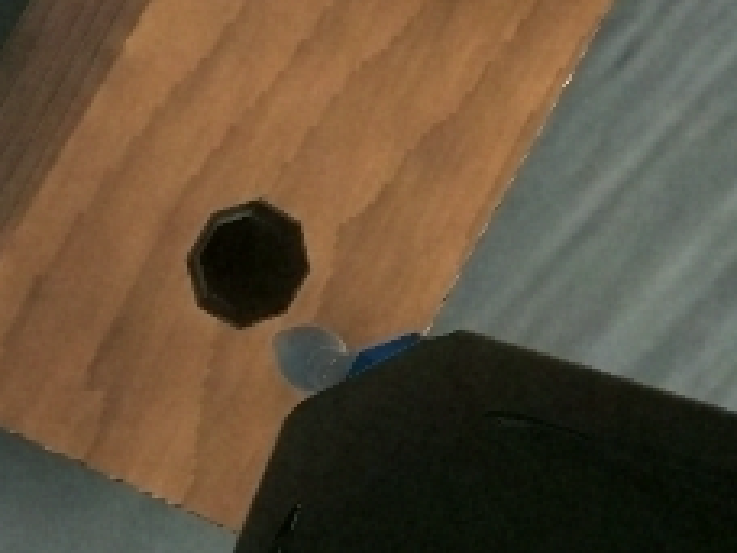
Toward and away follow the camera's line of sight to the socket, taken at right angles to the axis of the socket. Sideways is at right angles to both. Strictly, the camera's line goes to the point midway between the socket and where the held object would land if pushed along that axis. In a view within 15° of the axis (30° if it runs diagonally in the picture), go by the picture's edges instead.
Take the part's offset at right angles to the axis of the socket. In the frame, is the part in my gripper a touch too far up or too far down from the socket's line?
down
